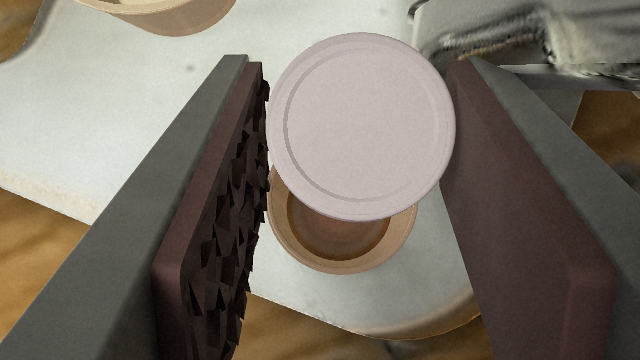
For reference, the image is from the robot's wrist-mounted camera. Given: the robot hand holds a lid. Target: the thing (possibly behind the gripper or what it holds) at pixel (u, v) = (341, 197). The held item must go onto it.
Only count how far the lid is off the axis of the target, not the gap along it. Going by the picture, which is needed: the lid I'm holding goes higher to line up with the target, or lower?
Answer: lower
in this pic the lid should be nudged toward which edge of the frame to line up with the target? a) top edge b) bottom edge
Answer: b
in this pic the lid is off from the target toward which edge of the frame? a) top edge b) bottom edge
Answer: a
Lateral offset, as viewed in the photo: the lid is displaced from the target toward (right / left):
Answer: Right
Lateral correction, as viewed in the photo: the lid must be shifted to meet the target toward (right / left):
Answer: Left
